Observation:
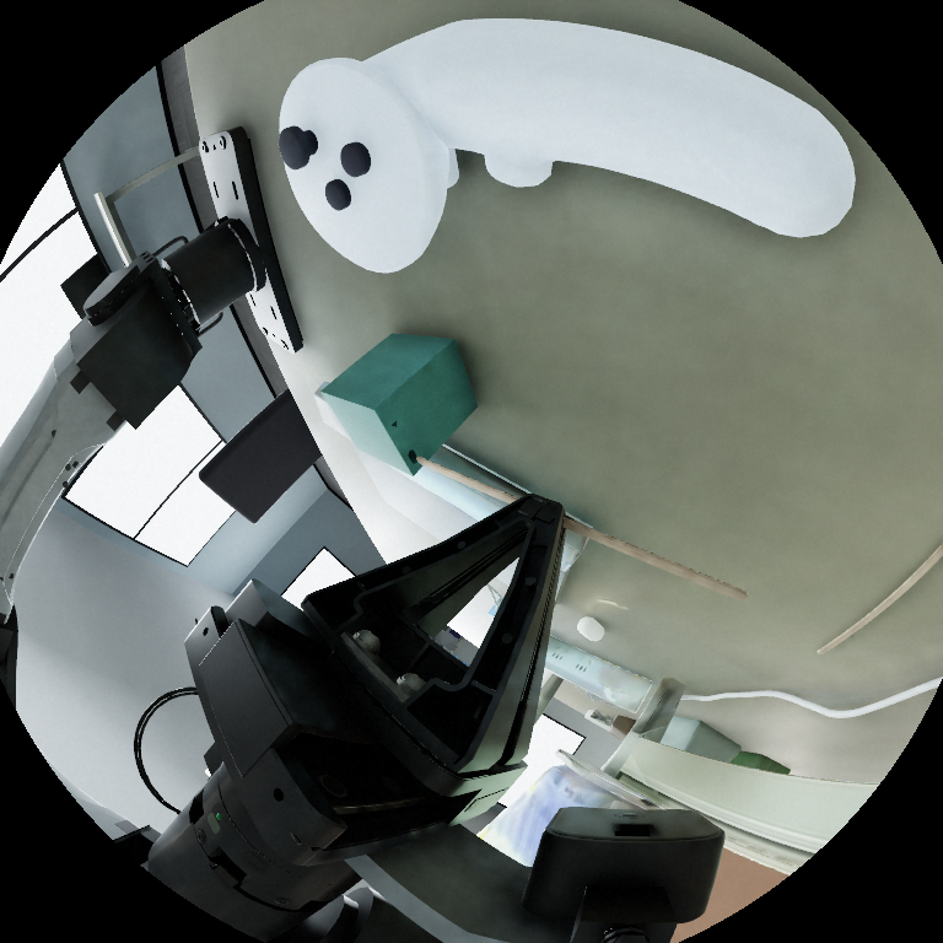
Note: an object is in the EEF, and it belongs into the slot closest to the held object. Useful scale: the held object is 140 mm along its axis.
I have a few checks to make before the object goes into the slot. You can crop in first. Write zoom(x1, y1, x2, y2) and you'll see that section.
zoom(370, 390, 500, 520)
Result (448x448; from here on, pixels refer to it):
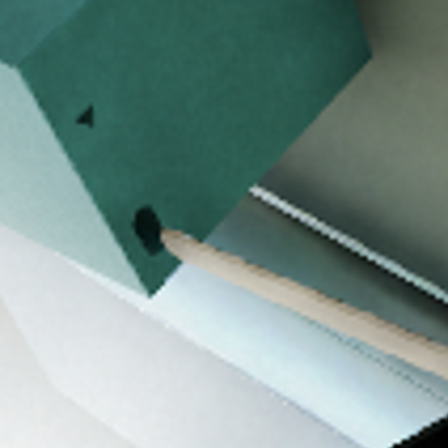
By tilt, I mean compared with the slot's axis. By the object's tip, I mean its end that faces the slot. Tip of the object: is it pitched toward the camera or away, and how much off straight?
Away, 7°
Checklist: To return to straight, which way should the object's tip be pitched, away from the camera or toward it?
The tip should be pitched 7° toward the camera.
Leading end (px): (165, 239)
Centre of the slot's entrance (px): (149, 231)
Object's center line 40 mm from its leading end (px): (382, 333)
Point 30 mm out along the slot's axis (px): (316, 305)
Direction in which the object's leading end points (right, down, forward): [-0.71, -0.28, 0.65]
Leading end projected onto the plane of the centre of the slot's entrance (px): (150, 232)
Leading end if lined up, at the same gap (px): (165, 237)
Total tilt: 7°
